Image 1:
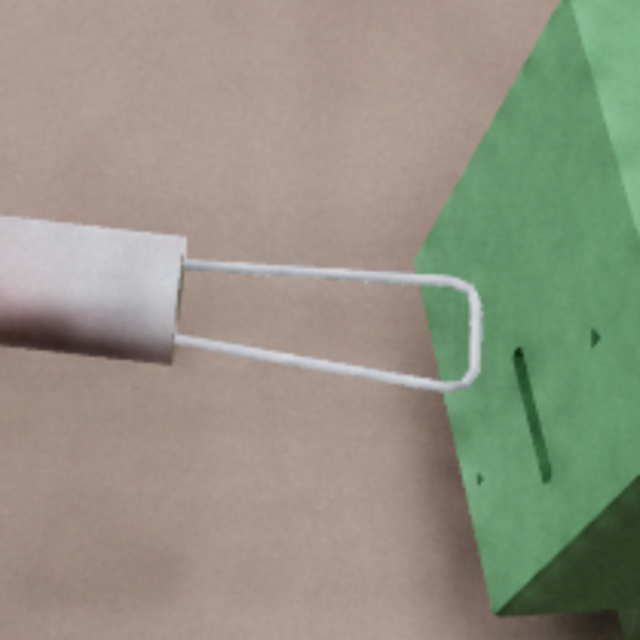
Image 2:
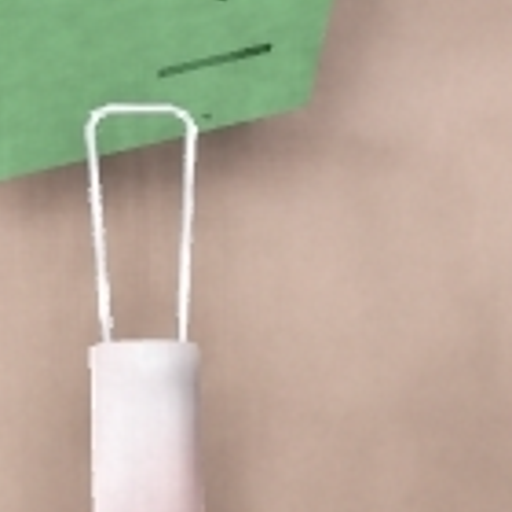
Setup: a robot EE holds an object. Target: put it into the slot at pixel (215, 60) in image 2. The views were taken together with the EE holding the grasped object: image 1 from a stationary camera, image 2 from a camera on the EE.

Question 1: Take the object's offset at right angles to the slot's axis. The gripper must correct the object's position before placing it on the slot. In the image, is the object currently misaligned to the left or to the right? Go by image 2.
To the left

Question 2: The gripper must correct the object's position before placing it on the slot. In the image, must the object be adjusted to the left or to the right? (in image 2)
To the right

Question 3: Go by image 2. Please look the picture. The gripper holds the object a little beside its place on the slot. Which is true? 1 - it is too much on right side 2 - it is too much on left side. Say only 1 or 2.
2

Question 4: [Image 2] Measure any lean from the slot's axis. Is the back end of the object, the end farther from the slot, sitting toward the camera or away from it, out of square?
Away from it

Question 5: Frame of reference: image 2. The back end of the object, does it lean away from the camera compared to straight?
Yes

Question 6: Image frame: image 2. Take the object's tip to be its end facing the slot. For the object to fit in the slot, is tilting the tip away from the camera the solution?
Yes

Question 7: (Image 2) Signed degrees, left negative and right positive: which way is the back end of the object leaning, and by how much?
-15°
